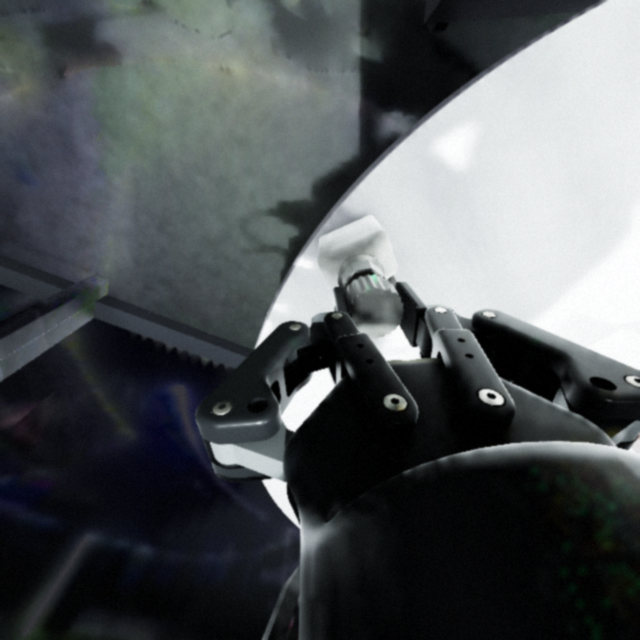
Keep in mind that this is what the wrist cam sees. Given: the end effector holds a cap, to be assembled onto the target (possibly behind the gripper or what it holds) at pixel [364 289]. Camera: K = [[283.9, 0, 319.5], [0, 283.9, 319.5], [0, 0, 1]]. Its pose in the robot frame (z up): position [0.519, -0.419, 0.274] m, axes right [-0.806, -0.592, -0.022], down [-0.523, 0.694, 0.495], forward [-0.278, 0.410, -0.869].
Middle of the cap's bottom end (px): (368, 300)
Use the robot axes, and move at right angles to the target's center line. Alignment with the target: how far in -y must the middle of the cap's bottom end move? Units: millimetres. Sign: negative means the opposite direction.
2
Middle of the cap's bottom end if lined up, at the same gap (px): (366, 294)
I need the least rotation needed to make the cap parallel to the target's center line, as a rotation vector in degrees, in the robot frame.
[-3, 2, 0]
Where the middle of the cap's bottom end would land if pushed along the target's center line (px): (367, 295)
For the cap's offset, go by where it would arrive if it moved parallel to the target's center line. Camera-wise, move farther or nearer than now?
Nearer
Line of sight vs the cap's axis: 27.5°
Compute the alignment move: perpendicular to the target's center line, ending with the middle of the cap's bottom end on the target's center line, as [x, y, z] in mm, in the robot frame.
[3.9, -2.1, 0.0]
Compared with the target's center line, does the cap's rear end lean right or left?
Right
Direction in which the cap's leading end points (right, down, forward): [-0.04, -0.48, 0.88]
